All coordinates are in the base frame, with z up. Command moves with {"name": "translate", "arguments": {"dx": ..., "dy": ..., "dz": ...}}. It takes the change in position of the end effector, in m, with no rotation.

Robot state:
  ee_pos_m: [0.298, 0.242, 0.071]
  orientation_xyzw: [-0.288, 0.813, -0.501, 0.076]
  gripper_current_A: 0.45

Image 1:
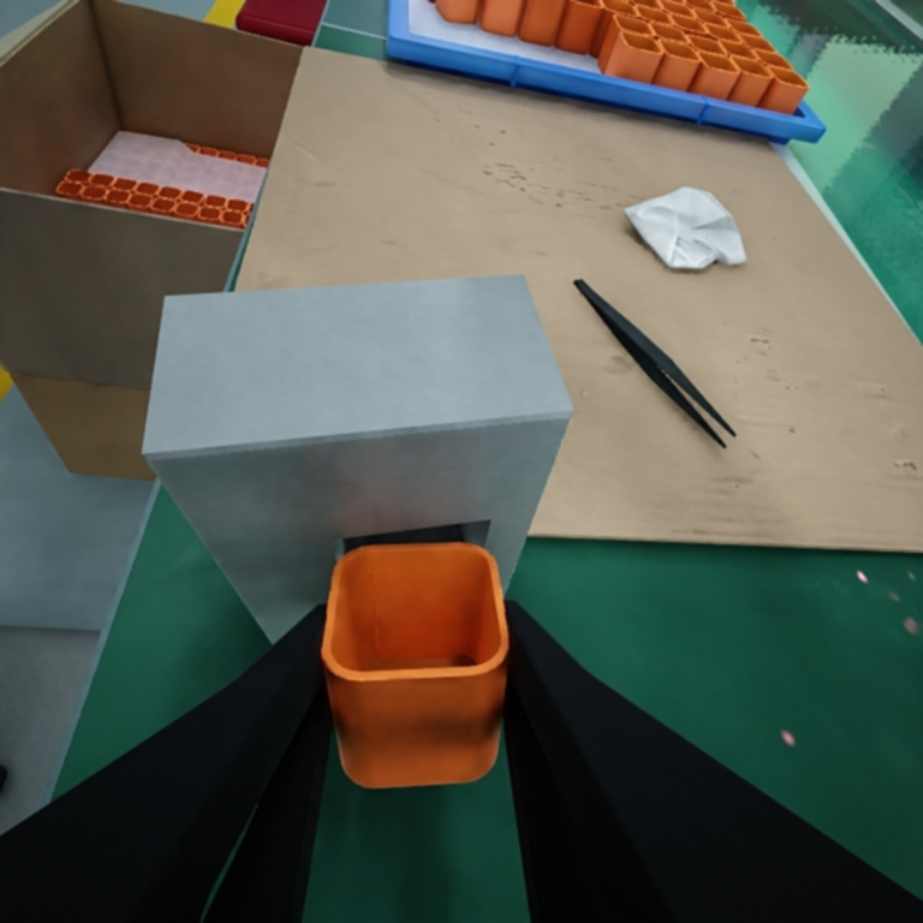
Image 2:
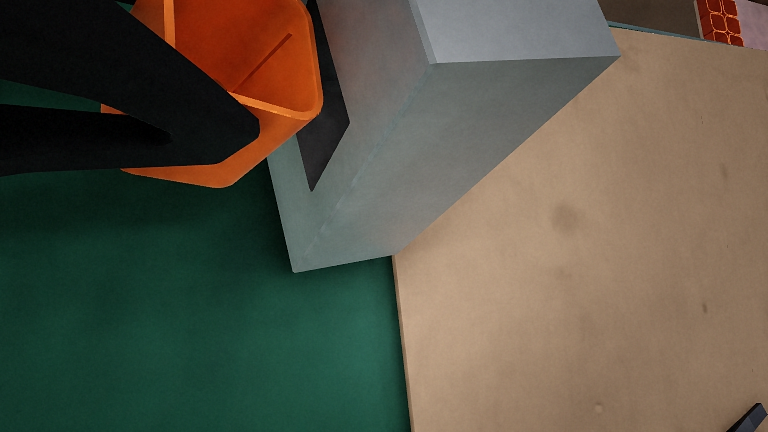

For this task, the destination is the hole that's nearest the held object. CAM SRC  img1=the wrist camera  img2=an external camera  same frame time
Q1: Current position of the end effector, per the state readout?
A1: [0.298, 0.242, 0.071]
